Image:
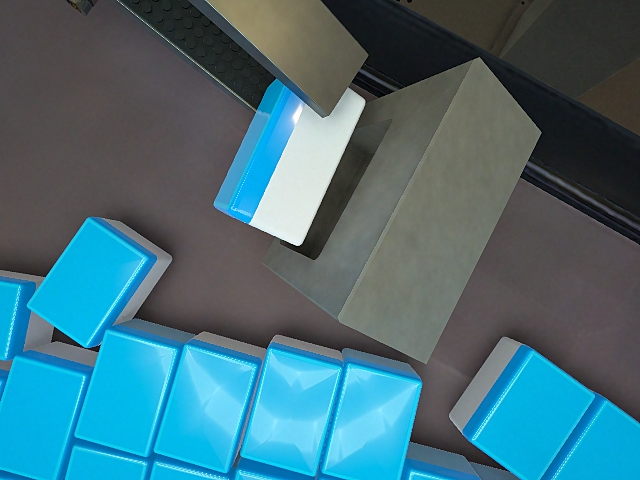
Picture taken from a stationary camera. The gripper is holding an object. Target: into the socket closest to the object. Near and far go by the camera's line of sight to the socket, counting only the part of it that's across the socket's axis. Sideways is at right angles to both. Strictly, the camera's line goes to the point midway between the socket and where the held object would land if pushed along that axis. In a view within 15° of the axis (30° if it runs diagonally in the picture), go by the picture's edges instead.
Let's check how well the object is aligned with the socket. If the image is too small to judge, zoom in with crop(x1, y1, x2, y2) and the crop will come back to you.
crop(170, 0, 440, 270)
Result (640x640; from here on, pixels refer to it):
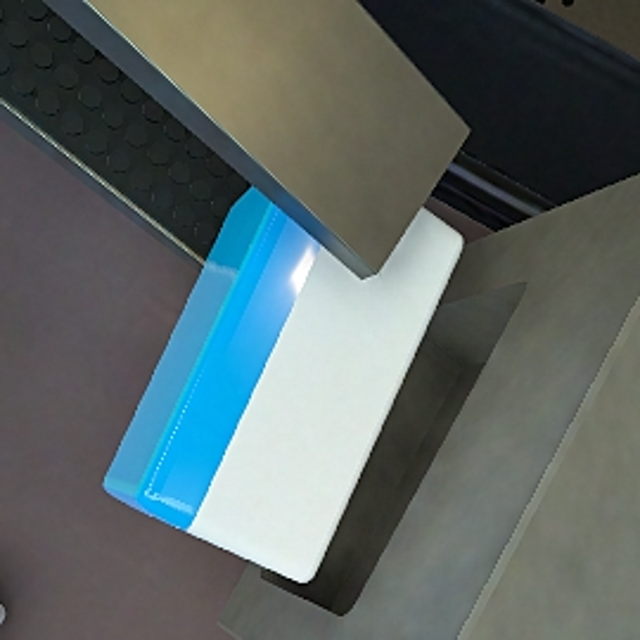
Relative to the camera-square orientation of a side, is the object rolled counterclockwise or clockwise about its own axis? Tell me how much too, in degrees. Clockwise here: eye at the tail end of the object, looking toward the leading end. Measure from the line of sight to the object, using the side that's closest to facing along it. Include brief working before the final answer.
Across its leading end, its midline runs from (269,569) to (408,262)
Square to the camera, that would run from (260,560) to (424,258)
So it's rolled about 13° counterclockwise
Final answer: counterclockwise, 13°
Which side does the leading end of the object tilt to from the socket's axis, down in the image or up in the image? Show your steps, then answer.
Leading end at (339,414)
20 mm back along its center line: (222,348)
If it were straight, that would be at (228,336)
The difference has a component of 13.0 px down in the image
At about 7.16 px/mm, that's 13.0 / 7.16 = 1.8 mm
Its tail end leans asin(1.8 / 20) = 5° that way, so its leading end points up in the image
Final answer: up
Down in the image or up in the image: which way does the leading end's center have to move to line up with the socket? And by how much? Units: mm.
down, 0.4 mm
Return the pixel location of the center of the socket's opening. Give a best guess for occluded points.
(378,445)
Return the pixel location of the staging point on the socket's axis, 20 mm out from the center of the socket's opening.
(272,370)
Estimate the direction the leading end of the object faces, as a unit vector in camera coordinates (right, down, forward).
[0.82, 0.39, 0.42]
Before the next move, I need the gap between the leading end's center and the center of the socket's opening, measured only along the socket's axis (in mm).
7.4 mm
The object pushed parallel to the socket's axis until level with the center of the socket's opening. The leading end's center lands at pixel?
(376,440)
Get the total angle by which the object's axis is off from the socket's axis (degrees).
5°
